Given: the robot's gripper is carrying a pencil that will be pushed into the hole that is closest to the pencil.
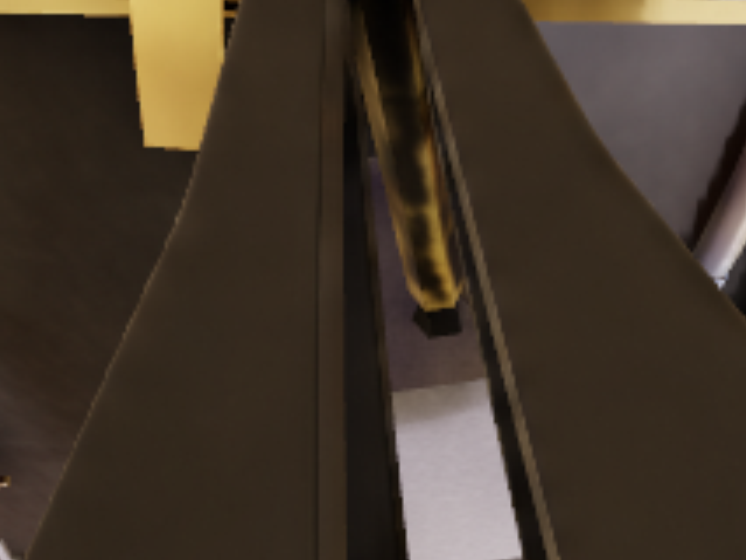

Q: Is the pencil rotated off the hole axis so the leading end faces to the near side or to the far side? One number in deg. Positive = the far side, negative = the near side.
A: 7
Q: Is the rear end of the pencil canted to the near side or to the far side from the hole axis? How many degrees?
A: 7° to the near side
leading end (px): (436, 288)
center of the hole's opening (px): (441, 314)
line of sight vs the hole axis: 37°
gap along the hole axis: 3.6 mm
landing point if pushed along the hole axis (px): (440, 304)
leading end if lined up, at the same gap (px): (438, 297)
